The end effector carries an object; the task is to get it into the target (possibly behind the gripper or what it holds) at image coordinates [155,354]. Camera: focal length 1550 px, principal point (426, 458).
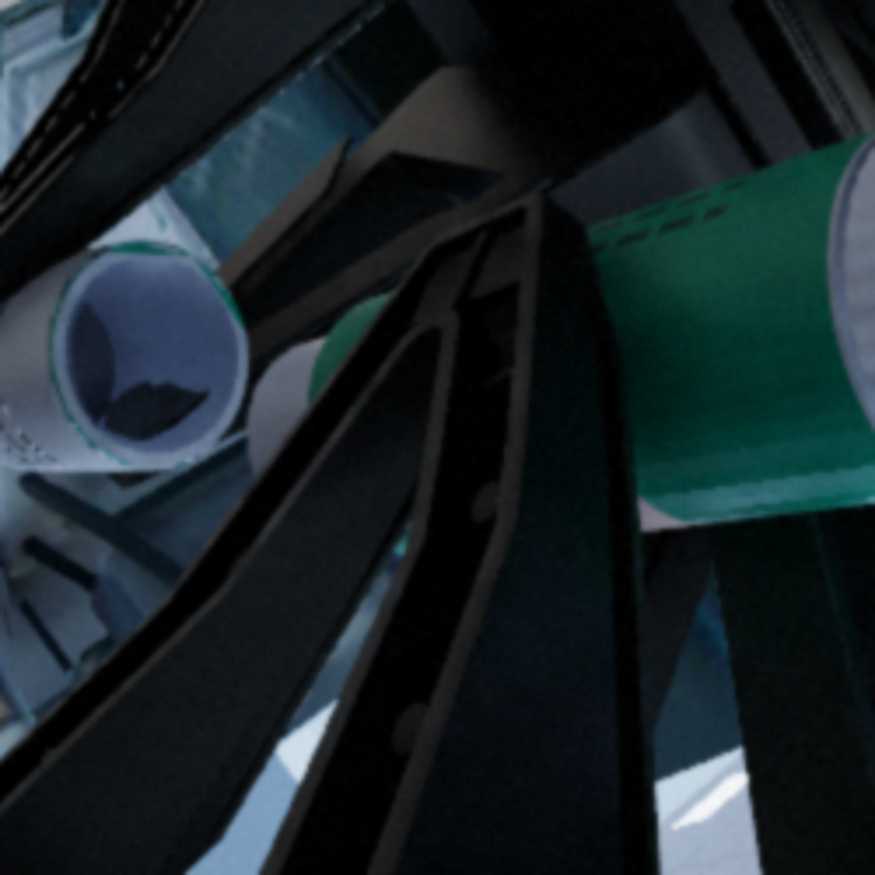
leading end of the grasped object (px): (333, 443)
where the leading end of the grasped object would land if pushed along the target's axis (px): (189, 445)
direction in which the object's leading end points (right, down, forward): [-0.64, 0.13, 0.76]
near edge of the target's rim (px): (64, 358)
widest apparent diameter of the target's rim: 199 px
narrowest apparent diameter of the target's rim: 171 px
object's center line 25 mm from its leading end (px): (509, 403)
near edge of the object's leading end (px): (247, 450)
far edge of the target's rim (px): (238, 351)
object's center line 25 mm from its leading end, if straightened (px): (513, 439)
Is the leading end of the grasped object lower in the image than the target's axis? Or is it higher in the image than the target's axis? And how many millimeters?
10 mm lower
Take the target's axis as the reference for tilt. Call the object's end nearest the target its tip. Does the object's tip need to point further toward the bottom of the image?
No
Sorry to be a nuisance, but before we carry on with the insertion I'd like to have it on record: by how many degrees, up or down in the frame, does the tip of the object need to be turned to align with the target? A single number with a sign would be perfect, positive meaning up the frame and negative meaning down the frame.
+7°
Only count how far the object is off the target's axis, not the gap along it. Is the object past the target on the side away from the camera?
Yes
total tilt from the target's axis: 7 degrees
